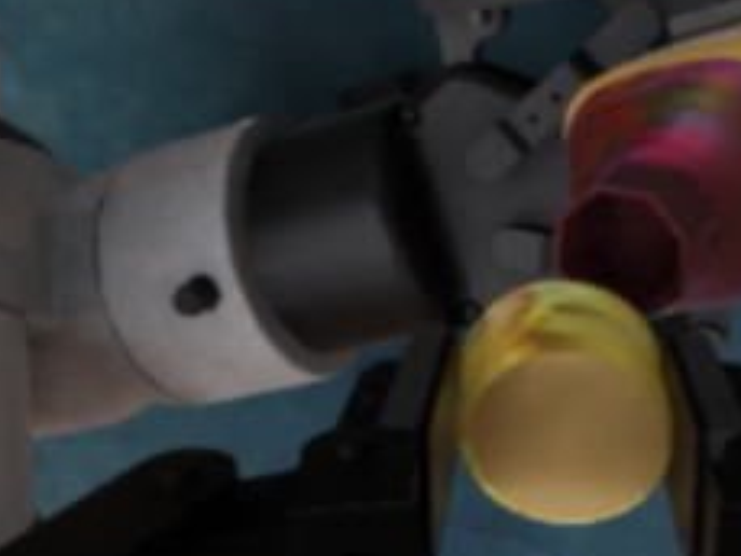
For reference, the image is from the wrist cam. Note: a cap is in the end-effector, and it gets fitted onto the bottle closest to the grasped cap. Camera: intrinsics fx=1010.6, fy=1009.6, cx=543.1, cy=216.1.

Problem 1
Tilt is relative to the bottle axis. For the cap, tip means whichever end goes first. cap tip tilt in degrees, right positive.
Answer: -23.4
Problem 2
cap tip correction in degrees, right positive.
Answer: 23.4
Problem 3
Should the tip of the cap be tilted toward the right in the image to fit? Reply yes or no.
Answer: yes
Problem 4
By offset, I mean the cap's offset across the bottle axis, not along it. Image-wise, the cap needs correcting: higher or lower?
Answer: Higher
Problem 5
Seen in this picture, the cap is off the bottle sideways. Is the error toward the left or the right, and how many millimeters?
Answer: Toward the left, 1.0 mm
